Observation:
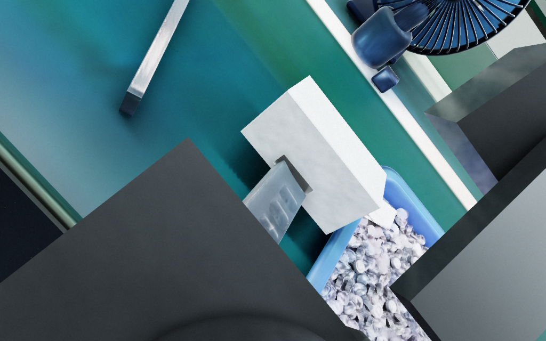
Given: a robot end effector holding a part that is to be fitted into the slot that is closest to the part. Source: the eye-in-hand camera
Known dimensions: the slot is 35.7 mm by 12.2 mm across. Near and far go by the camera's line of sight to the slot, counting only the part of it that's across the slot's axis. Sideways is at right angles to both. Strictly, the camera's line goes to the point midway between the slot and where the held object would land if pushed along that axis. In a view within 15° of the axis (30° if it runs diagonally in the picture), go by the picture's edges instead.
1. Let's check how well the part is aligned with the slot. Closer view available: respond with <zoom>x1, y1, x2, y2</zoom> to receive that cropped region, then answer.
<zoom>250, 130, 360, 240</zoom>
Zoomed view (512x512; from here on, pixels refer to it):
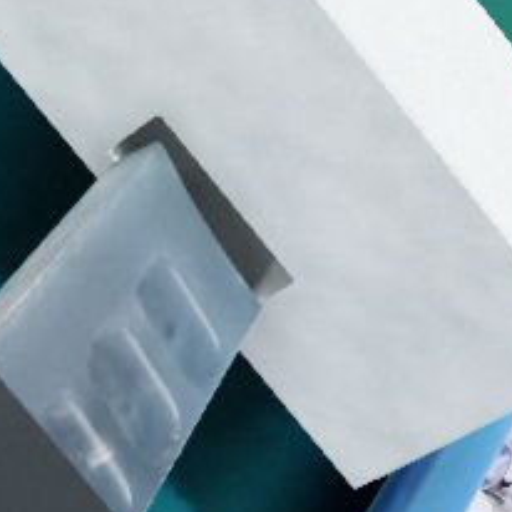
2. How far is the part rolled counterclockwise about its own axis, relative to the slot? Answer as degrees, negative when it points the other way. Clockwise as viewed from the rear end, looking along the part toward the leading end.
-8.5
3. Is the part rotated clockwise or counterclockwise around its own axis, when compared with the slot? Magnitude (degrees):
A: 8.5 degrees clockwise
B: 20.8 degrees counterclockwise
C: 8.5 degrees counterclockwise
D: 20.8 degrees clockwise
A
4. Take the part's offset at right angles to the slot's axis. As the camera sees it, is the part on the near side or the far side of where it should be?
the far side
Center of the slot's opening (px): (200, 216)
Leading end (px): (188, 235)
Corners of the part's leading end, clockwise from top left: (111, 162), (159, 138), (264, 307), (215, 327)
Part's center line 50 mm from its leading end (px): (74, 395)
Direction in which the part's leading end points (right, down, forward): [0.36, -0.42, 0.84]
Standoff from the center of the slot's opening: 2 mm
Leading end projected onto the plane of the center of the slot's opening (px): (191, 229)
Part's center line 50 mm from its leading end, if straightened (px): (74, 396)
